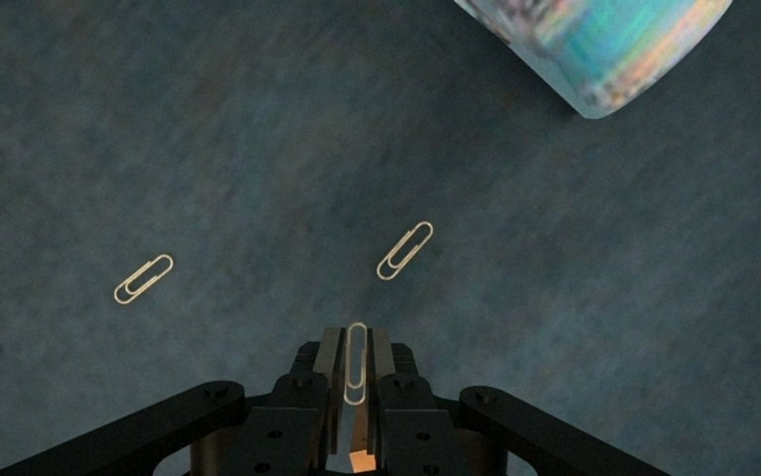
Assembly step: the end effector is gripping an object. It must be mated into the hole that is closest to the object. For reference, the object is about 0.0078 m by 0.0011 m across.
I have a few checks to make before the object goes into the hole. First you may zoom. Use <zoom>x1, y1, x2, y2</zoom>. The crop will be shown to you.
<zoom>250, 266, 460, 476</zoom>
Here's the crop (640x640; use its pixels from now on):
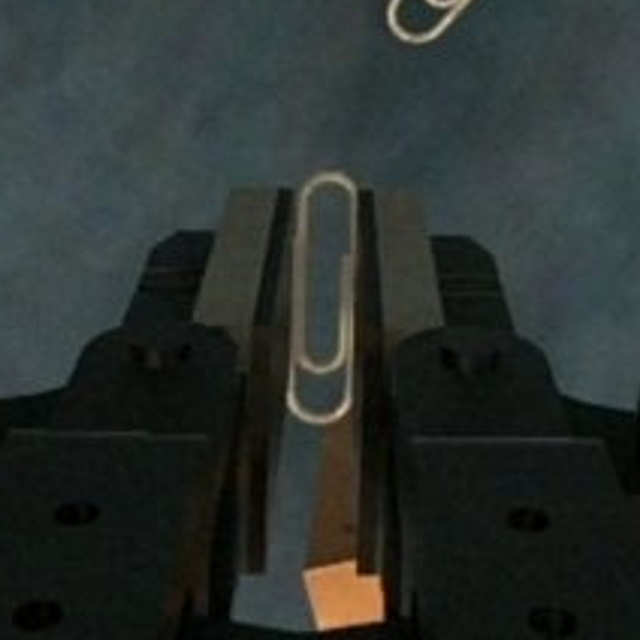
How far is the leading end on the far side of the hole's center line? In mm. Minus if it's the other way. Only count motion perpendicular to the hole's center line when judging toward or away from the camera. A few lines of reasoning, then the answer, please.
Leading end at [319, 423], hole at [374, 524]
Gap along the axis ≈ 16.1 mm
Pushed straight in, it lands at [355, 554]
Its miss has a component of 23.0 px to the near side
Scale that way ≈ 4.98 px/mm
Offset = 23.0 / 4.98 = 4.6 mm
Final answer: -4.6
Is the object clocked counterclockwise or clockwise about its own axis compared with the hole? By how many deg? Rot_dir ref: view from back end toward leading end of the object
3° counterclockwise
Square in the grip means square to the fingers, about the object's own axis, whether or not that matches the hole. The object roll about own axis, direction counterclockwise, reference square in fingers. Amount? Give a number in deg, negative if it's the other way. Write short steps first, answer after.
Across its leading end, its midline runs from [291, 422] to [346, 424]
Square in the fingers, that would run from [291, 422] to [346, 424]
So it's rolled about 0°
Final answer: 0
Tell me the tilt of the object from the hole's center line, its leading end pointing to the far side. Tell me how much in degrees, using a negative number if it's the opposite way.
3
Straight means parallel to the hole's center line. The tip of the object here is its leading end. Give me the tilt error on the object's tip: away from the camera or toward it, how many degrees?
Away from the camera, 3°
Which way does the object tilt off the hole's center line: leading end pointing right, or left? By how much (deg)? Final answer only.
16° left
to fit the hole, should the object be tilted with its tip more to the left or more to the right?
right
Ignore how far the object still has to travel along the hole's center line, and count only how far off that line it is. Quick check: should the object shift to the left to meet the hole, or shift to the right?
It should shift to the right.
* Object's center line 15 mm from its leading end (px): [322, 294]
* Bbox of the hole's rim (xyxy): [335, 510, 411, 537]
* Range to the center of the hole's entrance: 18.1 cm
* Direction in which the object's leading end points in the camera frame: [-0.04, 0.98, 0.17]
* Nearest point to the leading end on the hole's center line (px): [339, 396]
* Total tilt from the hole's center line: 16°
